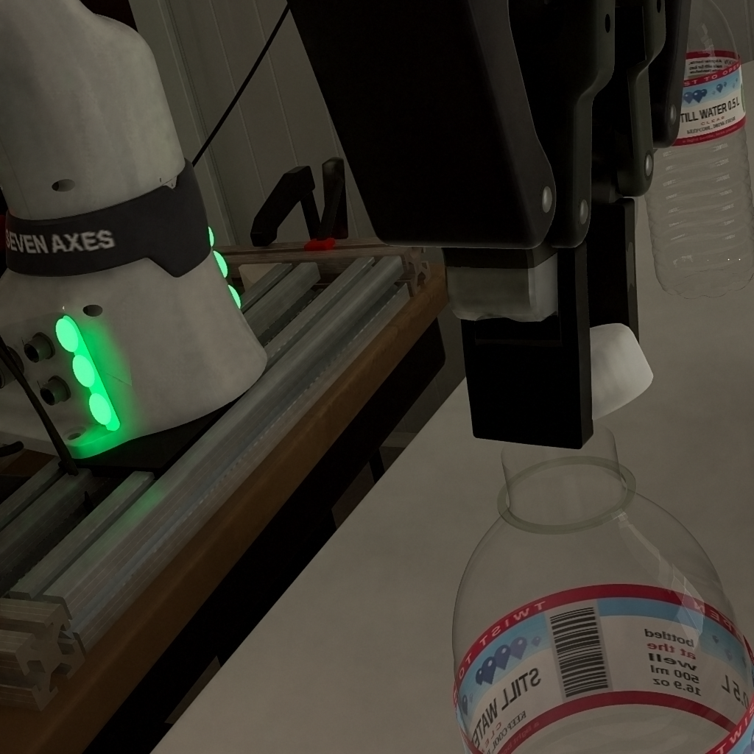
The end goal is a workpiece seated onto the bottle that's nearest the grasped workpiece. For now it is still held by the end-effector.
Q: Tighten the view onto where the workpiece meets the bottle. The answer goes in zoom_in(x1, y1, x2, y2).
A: zoom_in(424, 280, 754, 610)
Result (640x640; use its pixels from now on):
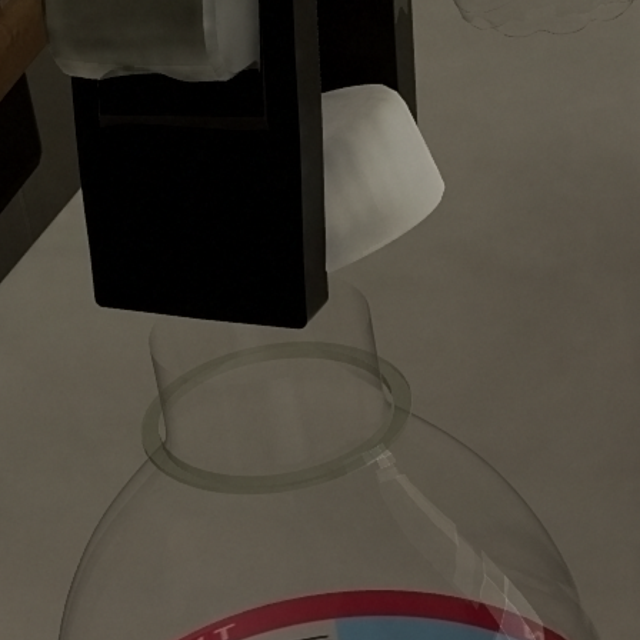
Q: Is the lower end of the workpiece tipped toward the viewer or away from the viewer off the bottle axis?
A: Toward
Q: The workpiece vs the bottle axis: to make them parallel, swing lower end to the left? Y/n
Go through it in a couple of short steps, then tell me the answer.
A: Lower end at (313, 243)
10 mm back along its center line: (273, 154)
If it were straight, that would be at (297, 155)
The difference has a component of 23.4 px to the left
At about 10.17 px/mm, that's 23.4 / 10.17 = 2.3 mm
Its back end leans asin(2.3 / 10) = 13° that way, so its lower end points to the right
Answer: Yes
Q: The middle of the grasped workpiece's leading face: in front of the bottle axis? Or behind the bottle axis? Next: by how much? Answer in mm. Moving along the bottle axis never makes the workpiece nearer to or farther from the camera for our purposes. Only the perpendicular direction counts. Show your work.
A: Lower end at (313, 243), bottle at (258, 324)
Gap along the axis ≈ 6.0 mm
Pushed straight on, it lands at (322, 295)
Its miss has a component of 18.0 px away from the viewer
Scale that way ≈ 4.84 px/mm
Offset = 18.0 / 4.84 = 3.7 mm
Answer: 3.7 mm behind
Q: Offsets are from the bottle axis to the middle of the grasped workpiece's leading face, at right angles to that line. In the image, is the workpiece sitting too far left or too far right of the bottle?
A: Right
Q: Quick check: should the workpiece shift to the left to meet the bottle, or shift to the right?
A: It should shift to the left.
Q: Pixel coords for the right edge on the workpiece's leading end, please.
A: (446, 188)
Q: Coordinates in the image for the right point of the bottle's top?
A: (370, 305)
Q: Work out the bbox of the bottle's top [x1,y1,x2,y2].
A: [148, 269, 370, 384]
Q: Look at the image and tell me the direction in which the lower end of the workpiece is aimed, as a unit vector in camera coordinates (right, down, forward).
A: [0.42, 0.90, 0.14]
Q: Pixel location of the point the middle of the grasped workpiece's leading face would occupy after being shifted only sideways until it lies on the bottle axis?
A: (248, 272)
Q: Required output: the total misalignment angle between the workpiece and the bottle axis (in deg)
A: 20
